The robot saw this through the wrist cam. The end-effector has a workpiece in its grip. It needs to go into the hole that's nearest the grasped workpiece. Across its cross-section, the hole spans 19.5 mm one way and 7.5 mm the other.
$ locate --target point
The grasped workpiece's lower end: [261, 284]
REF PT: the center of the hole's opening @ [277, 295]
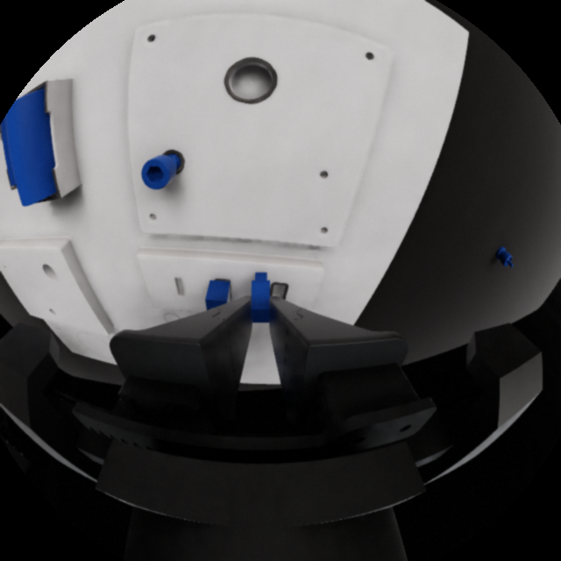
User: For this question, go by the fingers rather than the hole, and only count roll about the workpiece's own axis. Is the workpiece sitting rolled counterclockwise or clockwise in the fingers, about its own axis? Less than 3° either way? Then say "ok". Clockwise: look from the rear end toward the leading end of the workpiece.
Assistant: ok
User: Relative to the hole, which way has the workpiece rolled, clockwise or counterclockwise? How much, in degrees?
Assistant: 6° counterclockwise
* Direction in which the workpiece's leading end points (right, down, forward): [-0.05, -0.59, 0.81]
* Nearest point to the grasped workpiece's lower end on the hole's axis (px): [277, 298]
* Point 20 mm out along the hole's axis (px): [279, 320]
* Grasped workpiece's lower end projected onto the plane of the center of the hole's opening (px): [261, 281]
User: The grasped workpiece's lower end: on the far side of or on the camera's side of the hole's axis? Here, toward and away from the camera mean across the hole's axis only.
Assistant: Camera's side
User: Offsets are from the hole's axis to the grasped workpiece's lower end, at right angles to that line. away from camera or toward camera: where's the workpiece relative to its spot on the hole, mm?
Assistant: toward camera, 12.6 mm
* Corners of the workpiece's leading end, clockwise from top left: [255, 272], [267, 272], [266, 296], [256, 296]
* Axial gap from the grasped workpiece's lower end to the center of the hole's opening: 2.6 mm
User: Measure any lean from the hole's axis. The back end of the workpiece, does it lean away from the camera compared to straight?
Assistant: No
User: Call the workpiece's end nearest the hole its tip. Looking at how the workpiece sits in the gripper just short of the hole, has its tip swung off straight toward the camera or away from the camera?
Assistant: Its tip has swung 7° away from the camera.
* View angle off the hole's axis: 47°
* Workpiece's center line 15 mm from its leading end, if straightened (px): [261, 303]
